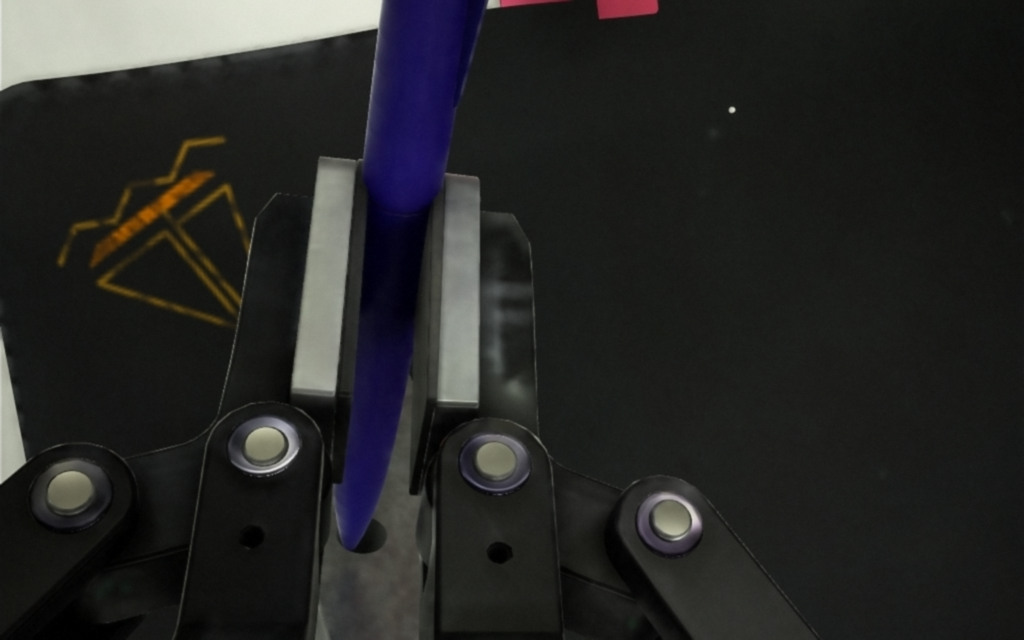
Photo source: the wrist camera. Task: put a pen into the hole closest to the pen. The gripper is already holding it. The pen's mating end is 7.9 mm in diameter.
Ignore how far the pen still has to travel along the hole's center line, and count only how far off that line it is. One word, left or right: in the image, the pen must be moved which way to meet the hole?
right
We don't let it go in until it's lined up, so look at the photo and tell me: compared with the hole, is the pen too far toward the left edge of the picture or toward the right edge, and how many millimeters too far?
Toward the left edge, 2 mm
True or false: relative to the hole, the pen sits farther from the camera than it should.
False
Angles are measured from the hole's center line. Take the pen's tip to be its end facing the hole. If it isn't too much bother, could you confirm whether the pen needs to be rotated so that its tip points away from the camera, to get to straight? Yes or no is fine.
No
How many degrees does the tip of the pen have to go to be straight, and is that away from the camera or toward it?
13°, toward the camera
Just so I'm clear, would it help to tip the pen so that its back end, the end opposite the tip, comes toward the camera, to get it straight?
No
